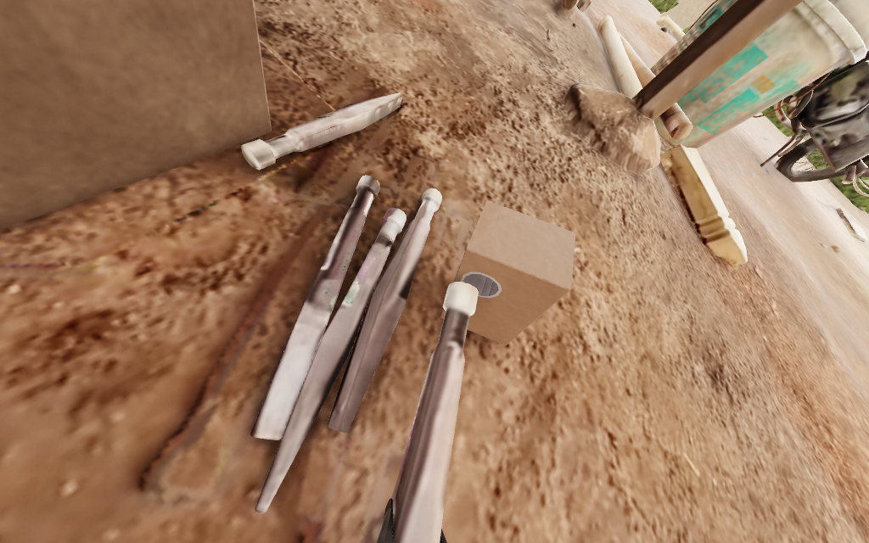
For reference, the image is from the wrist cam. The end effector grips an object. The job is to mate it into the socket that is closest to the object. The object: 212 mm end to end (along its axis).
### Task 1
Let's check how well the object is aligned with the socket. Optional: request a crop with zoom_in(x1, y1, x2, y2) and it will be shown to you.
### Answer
zoom_in(360, 240, 530, 410)
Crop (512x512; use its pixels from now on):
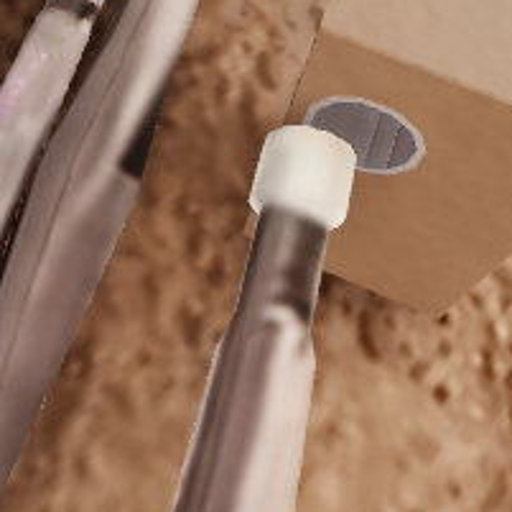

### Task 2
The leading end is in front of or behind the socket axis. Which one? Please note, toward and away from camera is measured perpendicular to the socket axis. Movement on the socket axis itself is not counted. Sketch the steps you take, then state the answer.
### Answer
Leading end at [310, 144], socket at [362, 136]
Gap along the axis ≈ 2.1 mm
Pushed straight in, it lands at [313, 136]
Its miss has a component of 16.7 px away from the viewer
Scale that way ≈ 2.63 px/mm
Offset = 16.7 / 2.63 = 6.3 mm
Answer: behind

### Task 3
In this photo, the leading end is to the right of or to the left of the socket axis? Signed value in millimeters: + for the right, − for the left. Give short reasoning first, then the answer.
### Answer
Leading end at [310, 144], socket at [362, 136]
Gap along the axis ≈ 2.1 mm
Pushed straight in, it lands at [313, 136]
Its miss has a component of 45.9 px to the left
Scale that way ≈ 4.65 px/mm
Offset = 45.9 / 4.65 = 9.9 mm
Answer: -9.9

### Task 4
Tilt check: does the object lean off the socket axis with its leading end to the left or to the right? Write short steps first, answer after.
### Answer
Leading end at [310, 144]
50 mm back along its center line: [260, 373]
If it were straight, that would be at [228, 357]
The difference has a component of 36.0 px to the right
At about 5.48 px/mm, that's 36.0 / 5.48 = 6.6 mm
Its rear end leans asin(6.6 / 50) = 8° that way, so its leading end points to the left
Answer: left

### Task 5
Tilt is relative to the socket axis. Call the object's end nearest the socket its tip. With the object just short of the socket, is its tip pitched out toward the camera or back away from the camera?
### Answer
Out toward the camera

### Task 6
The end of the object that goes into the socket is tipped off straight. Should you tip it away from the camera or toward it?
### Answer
away
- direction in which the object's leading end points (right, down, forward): [0.25, -0.82, 0.52]
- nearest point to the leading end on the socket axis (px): [359, 144]
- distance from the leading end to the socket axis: 11.7 mm
